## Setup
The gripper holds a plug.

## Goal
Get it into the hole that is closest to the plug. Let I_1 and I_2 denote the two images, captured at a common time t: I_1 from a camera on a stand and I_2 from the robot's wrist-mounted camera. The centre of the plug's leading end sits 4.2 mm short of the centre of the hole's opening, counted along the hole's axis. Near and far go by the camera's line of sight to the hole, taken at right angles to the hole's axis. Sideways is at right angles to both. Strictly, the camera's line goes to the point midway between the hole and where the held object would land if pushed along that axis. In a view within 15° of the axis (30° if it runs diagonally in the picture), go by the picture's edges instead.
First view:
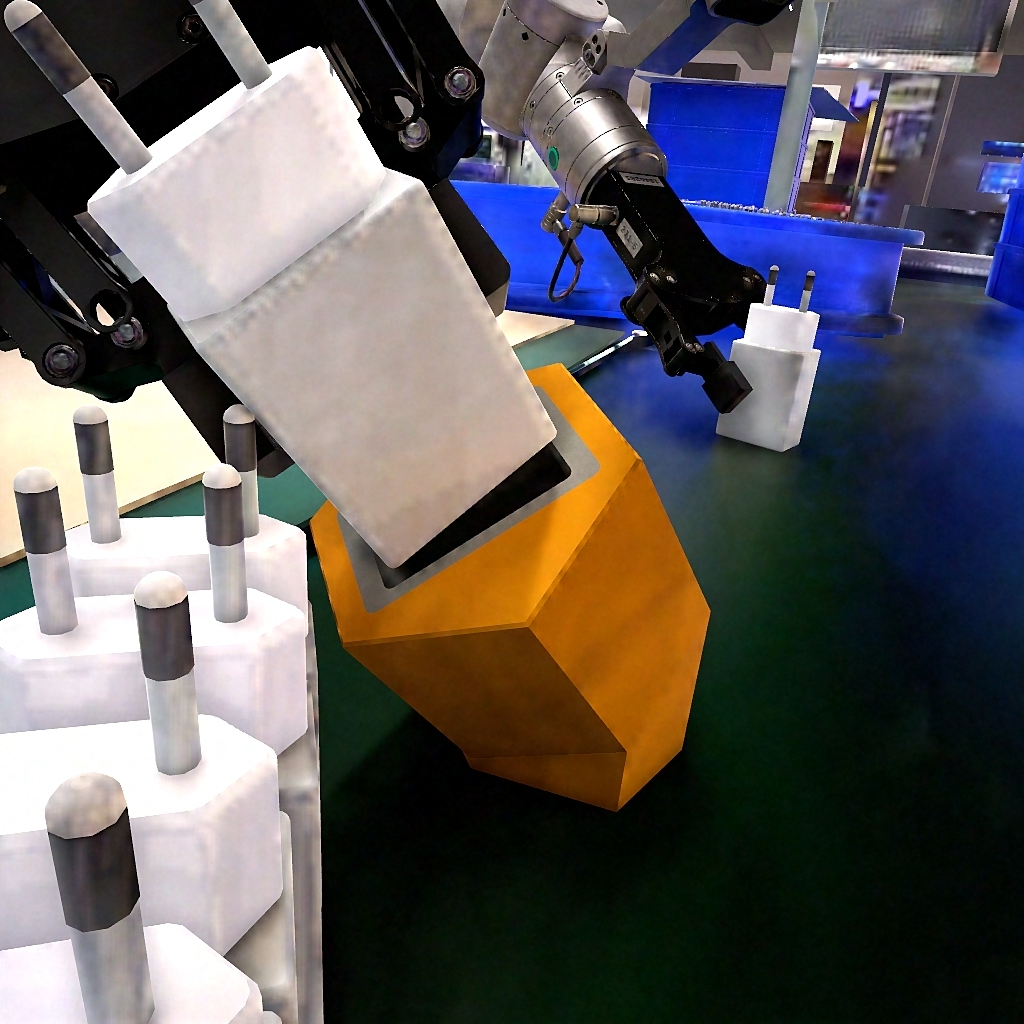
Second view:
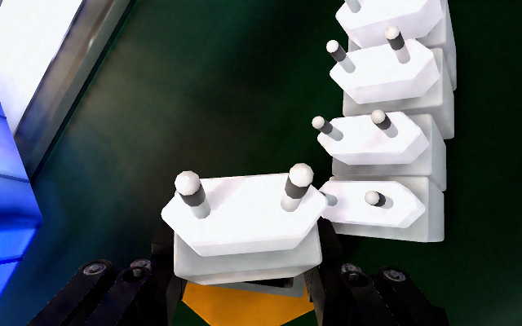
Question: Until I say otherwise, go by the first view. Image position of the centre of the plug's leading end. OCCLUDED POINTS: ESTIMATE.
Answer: (449, 475)

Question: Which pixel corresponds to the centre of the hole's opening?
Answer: (458, 492)

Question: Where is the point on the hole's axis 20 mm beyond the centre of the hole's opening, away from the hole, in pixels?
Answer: (404, 418)

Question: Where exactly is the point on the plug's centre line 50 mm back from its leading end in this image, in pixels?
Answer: (281, 236)

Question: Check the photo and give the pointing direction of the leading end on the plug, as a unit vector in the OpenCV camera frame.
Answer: [0.41, 0.62, 0.67]

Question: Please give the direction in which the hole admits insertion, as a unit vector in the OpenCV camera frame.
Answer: [0.40, 0.59, 0.70]

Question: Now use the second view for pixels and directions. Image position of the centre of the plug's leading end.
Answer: (247, 250)

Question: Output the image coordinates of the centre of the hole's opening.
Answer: (248, 251)

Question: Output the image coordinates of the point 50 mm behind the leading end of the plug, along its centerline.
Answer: (246, 223)

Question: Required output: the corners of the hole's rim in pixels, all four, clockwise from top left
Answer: (207, 216), (297, 228), (292, 289), (195, 276)

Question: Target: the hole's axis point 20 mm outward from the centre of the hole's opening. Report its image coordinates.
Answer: (249, 241)

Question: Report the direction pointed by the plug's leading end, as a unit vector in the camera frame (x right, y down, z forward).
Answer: [-0.03, 0.38, 0.92]

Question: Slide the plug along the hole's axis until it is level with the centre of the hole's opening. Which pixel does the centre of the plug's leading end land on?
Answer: (247, 252)

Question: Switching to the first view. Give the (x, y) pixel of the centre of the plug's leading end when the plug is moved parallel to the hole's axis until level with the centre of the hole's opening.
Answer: (460, 489)

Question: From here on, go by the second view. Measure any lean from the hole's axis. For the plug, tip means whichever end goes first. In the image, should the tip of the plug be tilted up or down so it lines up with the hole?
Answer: down

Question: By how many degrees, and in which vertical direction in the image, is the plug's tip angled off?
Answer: 2° up

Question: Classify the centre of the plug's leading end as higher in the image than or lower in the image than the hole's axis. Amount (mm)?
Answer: lower, 0.4 mm

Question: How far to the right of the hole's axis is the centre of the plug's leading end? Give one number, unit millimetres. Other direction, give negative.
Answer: -0.5

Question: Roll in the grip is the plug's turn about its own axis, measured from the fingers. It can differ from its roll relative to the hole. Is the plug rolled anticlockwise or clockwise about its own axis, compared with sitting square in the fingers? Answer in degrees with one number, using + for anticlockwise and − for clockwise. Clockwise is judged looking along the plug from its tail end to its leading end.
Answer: 6

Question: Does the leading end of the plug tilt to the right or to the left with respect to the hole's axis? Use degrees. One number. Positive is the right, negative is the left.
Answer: 1

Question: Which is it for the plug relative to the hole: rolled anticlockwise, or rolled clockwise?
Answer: anticlockwise

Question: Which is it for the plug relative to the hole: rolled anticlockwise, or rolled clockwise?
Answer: anticlockwise
